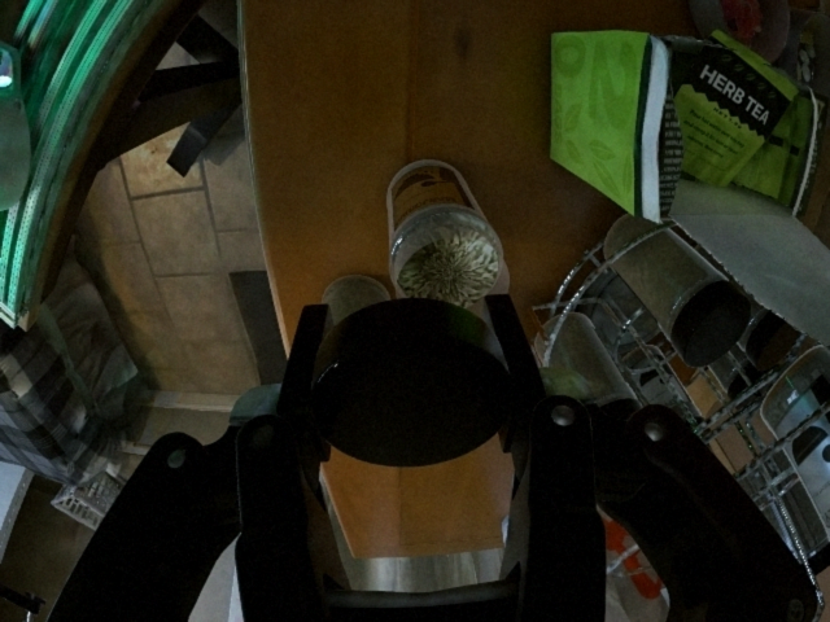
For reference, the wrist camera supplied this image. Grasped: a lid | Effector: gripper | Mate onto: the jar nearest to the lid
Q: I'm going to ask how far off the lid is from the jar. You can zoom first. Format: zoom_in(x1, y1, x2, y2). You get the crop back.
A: zoom_in(230, 50, 590, 410)
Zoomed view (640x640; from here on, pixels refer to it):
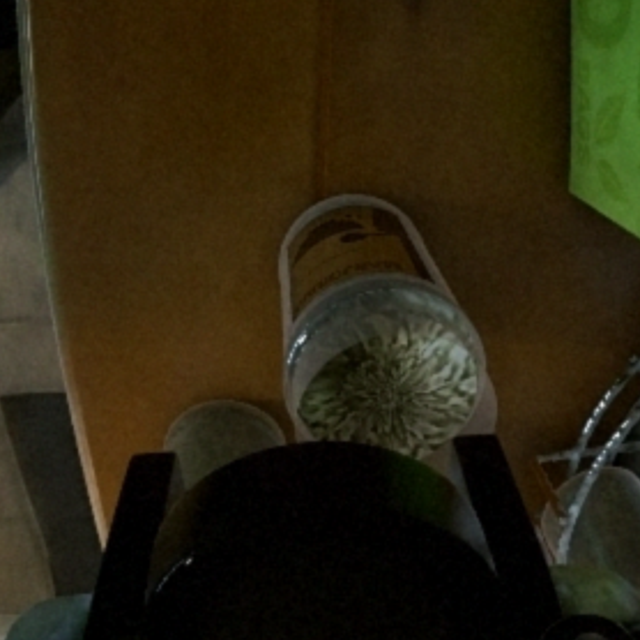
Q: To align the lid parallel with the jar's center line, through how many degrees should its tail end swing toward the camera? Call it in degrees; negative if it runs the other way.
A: -1
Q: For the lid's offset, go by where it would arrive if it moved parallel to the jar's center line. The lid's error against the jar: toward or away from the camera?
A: Toward
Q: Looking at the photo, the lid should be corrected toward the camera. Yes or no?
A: No
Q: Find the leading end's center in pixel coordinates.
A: (319, 578)
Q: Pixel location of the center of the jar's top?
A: (389, 395)
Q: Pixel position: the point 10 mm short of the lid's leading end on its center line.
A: (324, 636)
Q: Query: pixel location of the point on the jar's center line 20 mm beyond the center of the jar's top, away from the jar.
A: (405, 453)
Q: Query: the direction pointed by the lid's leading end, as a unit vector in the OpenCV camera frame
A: [-0.07, -0.59, 0.80]
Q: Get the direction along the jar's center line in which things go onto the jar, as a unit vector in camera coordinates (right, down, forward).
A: [-0.07, -0.61, 0.79]
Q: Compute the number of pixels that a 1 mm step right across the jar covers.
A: 4.8
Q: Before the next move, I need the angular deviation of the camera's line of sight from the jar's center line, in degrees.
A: 33°
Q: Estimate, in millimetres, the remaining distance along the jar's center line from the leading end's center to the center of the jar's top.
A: 56.4 mm
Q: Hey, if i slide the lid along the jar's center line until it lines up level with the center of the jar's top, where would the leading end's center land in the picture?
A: (301, 366)
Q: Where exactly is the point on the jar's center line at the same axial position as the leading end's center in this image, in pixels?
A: (445, 606)
